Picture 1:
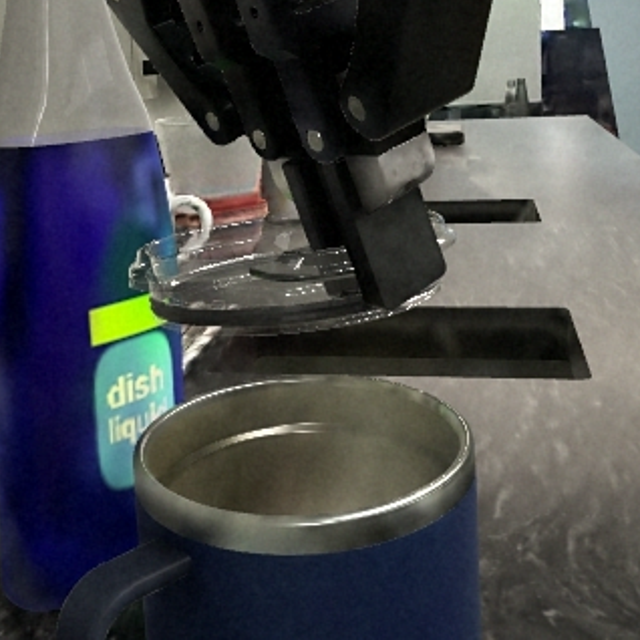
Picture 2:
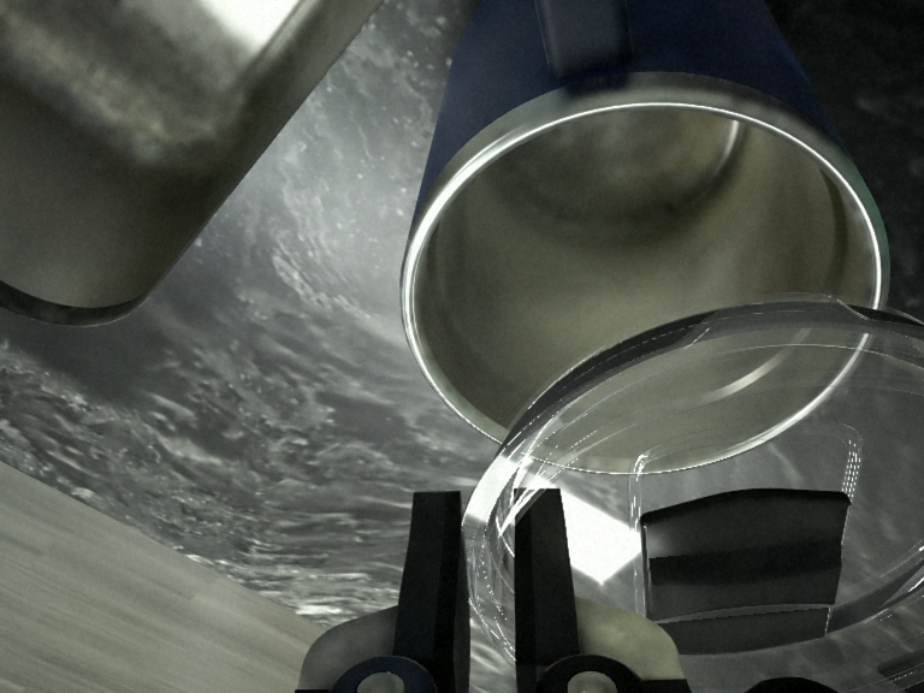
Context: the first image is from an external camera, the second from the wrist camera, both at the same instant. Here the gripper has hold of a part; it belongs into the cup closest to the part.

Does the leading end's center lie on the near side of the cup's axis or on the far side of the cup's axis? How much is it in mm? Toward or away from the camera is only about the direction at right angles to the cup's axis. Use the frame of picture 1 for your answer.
17 mm to the far side
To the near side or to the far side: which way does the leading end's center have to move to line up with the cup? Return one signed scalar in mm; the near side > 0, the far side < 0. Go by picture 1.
17
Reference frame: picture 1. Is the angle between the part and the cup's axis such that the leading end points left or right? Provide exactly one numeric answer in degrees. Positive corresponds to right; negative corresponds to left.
3
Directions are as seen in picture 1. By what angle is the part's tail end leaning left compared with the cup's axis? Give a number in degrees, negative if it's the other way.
3
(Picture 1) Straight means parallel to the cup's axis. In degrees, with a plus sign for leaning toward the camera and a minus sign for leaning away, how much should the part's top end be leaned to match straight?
+4°
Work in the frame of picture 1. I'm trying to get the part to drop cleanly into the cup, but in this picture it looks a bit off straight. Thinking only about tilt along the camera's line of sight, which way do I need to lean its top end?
Toward the camera
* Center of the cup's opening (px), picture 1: (302, 433)
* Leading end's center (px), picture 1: (297, 298)
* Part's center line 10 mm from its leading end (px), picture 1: (293, 263)
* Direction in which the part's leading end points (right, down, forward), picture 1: [0.11, 0.99, 0.05]
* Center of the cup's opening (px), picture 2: (634, 320)
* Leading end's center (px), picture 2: (730, 489)
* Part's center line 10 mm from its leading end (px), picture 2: (747, 538)
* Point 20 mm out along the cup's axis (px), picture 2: (641, 393)
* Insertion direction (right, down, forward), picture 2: [0.09, -0.64, 0.76]
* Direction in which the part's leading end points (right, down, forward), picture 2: [0.00, -0.63, 0.77]
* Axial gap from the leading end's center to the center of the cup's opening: 32 mm
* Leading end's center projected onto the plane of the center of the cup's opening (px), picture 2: (705, 361)
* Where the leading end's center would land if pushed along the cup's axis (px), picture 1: (303, 407)
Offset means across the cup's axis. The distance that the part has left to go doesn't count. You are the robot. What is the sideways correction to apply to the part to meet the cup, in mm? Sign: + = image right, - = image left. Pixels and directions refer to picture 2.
-12 mm
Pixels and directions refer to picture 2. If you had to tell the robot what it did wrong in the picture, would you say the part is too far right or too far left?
I'd say it's too far right.
